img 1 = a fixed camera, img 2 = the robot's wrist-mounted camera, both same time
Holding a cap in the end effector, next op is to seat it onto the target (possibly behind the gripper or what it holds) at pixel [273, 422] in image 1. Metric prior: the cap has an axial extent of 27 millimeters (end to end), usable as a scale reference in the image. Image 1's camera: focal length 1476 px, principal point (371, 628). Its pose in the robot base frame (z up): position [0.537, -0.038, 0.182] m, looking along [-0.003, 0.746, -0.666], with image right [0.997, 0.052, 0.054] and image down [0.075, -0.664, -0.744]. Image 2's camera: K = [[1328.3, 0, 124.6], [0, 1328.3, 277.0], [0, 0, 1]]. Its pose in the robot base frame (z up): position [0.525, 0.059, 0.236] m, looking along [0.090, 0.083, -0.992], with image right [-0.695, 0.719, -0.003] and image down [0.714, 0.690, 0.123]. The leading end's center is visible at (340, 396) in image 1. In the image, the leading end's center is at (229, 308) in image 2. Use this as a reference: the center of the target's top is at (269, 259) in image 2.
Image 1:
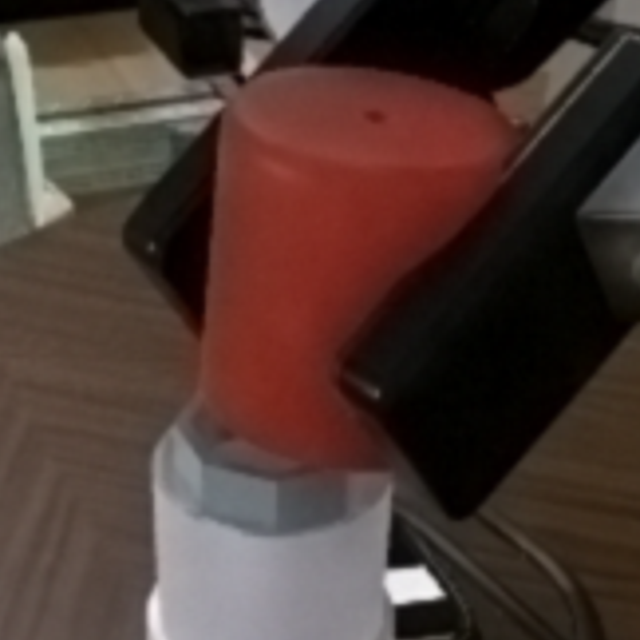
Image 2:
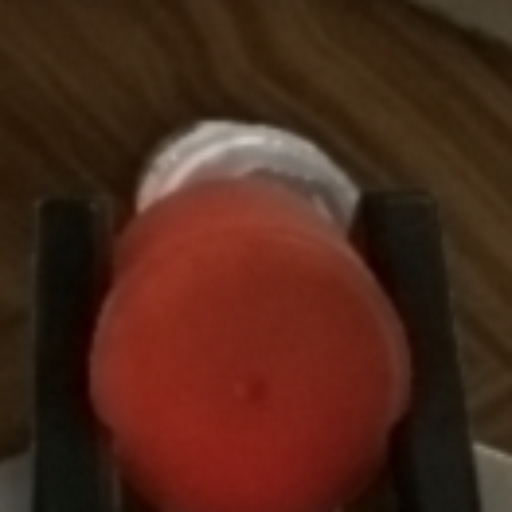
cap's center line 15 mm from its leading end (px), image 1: (361, 246)
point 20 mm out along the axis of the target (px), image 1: (275, 227)
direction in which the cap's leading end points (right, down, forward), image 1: [-0.14, 0.78, 0.61]
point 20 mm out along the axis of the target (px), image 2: (294, 284)
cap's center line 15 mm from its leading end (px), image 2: (241, 350)
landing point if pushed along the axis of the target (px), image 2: (227, 303)
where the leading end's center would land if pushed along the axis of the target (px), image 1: (339, 426)
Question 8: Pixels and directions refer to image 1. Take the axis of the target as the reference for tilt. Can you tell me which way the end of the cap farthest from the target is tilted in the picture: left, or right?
Right
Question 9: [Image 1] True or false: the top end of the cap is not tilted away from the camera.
False
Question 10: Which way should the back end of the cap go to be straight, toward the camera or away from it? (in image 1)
Toward the camera, by 3°.
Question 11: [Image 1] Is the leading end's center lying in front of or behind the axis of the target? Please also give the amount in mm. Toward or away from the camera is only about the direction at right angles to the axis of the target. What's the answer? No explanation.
0.3 mm in front
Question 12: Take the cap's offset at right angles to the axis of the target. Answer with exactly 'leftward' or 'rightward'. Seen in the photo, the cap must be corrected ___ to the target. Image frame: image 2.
rightward
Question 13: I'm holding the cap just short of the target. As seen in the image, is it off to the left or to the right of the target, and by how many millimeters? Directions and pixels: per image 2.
To the left, 4.3 mm
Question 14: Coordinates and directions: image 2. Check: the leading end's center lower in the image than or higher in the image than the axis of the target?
lower
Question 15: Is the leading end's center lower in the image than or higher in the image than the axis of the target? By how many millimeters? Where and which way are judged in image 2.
4.6 mm lower
